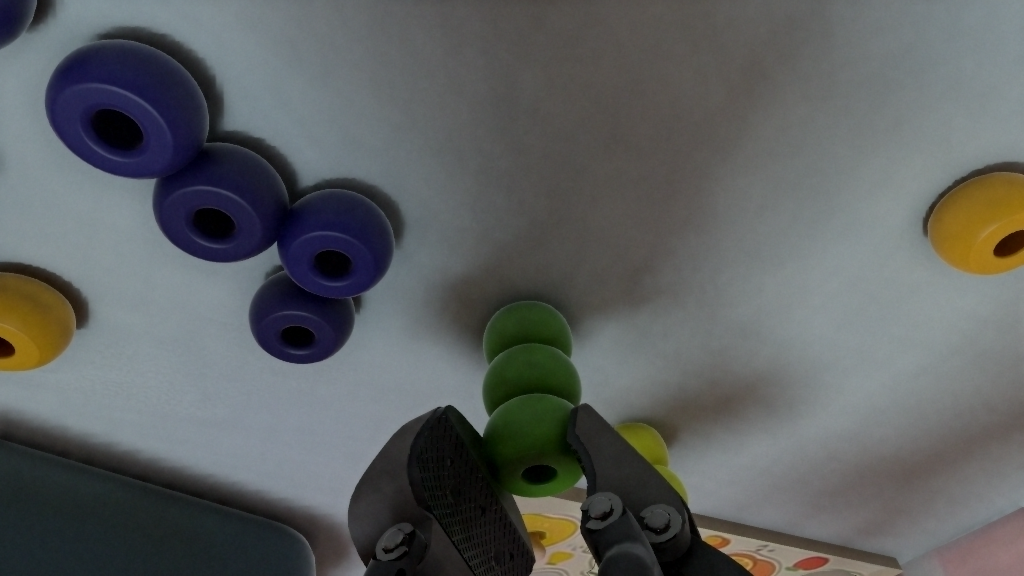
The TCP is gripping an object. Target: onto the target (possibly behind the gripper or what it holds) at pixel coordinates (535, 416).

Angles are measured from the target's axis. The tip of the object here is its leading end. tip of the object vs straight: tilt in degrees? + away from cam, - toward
+1.9°

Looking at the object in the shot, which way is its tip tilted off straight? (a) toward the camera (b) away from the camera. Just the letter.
b

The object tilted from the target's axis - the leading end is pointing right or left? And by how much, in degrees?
1.4° right

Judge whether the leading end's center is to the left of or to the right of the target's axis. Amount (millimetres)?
0.5 mm left

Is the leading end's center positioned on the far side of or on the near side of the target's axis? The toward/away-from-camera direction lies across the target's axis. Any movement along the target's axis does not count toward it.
near side

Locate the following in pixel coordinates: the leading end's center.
(533, 418)

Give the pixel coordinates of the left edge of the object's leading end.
(490, 422)

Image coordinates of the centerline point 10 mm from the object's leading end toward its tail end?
(536, 447)

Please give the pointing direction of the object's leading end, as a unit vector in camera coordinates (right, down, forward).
[-0.05, -0.66, 0.75]

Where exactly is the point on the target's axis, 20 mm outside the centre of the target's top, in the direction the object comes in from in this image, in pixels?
(543, 477)

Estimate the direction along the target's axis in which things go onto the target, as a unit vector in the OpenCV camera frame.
[-0.08, -0.68, 0.73]

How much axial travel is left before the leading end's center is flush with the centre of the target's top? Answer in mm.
1.9 mm

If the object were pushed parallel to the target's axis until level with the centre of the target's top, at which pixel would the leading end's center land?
(533, 412)
